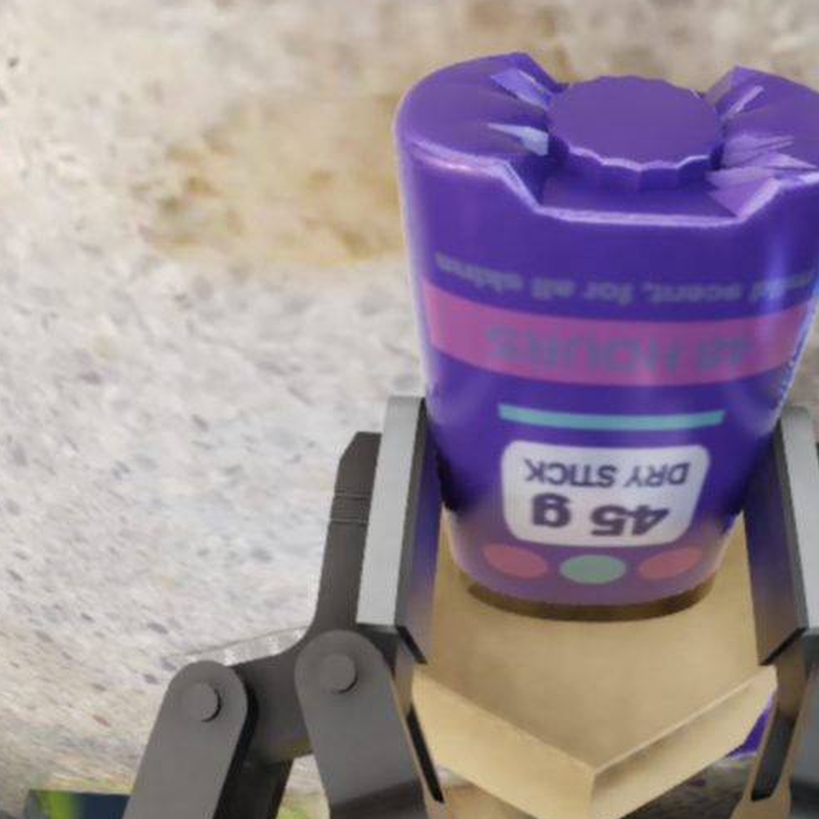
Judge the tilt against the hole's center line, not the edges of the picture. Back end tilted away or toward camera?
toward
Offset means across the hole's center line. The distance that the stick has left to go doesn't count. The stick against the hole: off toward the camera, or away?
toward the camera
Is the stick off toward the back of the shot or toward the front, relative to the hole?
Toward the front
